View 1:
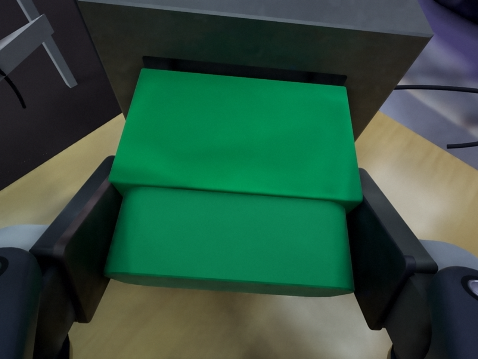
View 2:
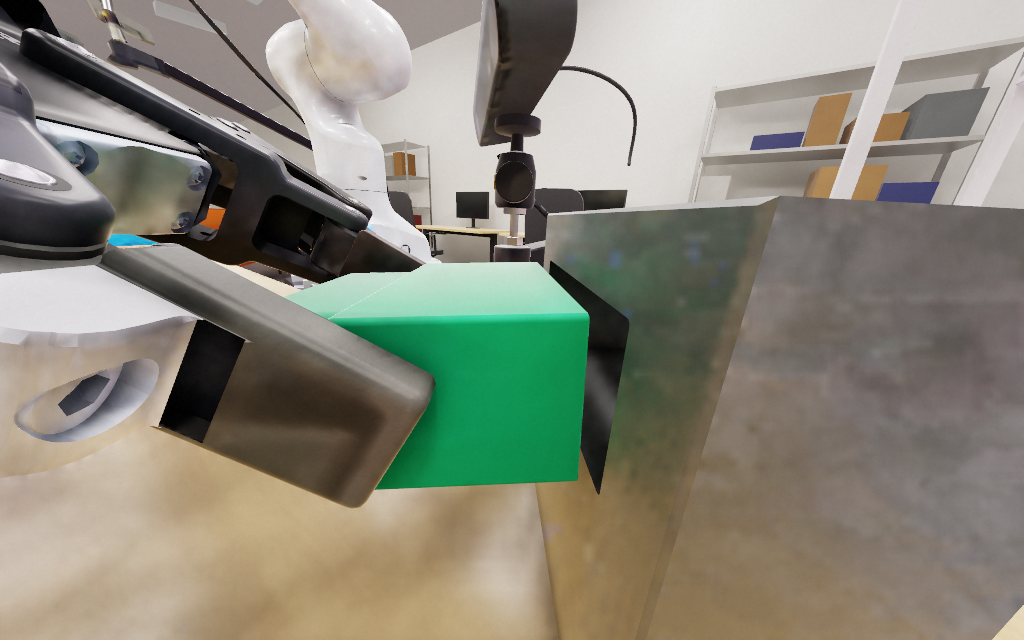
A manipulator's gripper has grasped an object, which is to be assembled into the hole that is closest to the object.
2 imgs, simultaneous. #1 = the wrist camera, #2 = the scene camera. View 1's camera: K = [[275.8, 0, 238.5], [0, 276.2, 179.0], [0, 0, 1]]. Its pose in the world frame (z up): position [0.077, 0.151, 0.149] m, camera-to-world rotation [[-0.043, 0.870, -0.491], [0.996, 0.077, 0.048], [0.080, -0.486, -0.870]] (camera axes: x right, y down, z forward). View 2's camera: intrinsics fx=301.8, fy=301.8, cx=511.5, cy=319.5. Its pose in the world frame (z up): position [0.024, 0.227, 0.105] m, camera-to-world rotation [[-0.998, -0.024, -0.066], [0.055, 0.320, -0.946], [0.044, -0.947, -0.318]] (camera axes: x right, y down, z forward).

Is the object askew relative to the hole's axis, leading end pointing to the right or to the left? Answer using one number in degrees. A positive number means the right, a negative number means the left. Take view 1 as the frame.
1

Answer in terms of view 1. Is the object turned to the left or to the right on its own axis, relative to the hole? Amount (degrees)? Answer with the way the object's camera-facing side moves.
left, 1 deg

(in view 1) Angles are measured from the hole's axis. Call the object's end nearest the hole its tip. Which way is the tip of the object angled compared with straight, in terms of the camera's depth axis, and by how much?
Toward the camera, 3°

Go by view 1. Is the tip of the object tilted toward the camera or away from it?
toward

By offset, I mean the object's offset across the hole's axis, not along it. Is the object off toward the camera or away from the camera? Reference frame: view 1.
toward the camera

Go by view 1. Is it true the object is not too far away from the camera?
Yes
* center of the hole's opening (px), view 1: (242, 104)
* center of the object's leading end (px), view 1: (241, 111)
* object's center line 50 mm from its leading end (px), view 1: (231, 255)
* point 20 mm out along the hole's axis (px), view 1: (239, 149)
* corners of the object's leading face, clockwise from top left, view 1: (140, 67), (347, 86), (315, 143), (160, 130)
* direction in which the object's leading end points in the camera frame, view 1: [0.06, -0.89, 0.45]
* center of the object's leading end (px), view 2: (550, 337)
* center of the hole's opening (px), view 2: (566, 340)
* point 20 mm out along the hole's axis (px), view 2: (489, 338)
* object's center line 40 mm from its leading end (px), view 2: (393, 340)
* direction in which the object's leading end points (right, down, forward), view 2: [1.00, -0.02, 0.04]
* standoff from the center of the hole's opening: 4.2 mm
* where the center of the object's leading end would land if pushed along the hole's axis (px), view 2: (566, 337)
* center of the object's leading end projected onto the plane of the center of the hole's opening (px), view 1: (241, 102)

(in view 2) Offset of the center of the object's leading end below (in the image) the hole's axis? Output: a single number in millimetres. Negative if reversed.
-0.8

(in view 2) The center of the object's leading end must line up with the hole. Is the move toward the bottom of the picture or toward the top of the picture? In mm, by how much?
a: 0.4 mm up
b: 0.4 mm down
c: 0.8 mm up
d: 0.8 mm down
d

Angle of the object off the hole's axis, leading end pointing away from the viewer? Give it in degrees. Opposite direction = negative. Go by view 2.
-2

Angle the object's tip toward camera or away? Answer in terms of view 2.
away
